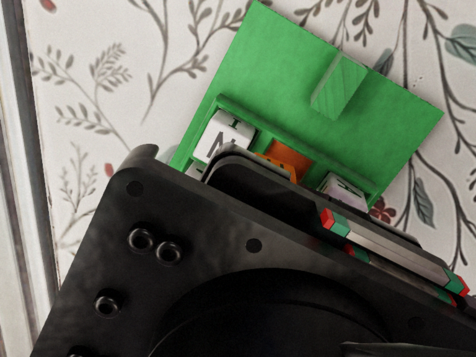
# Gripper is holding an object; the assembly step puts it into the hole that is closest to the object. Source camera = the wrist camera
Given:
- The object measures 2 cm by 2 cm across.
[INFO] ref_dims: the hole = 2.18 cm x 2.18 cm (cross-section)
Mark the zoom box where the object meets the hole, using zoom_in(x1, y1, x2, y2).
zoom_in(220, 120, 370, 270)
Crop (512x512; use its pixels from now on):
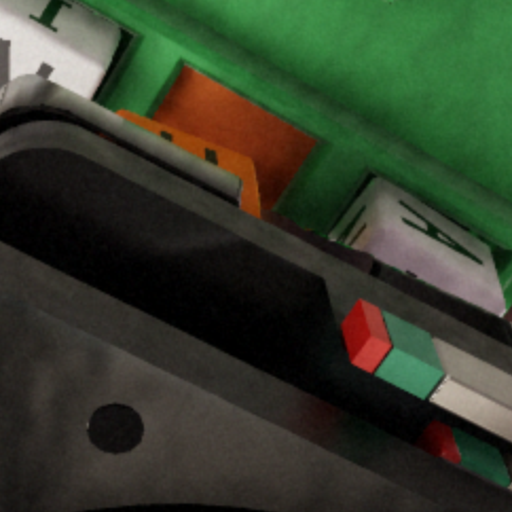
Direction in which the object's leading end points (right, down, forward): [0.05, -0.44, 0.90]
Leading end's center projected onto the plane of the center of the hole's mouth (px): (163, 173)
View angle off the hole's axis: 21°
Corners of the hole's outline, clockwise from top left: (181, 59), (330, 145), (240, 278), (97, 196)

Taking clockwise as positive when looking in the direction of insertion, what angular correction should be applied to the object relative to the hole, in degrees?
7°
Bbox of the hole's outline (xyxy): [97, 59, 330, 278]
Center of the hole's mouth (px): (211, 171)
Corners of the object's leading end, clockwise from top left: (117, 103), (256, 157), (196, 279), (61, 228)

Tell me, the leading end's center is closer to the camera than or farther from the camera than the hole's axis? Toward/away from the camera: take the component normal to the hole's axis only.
Farther

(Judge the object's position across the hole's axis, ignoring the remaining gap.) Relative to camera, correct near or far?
Near
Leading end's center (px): (157, 193)

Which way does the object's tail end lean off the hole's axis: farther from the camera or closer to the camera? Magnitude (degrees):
Farther, 3°
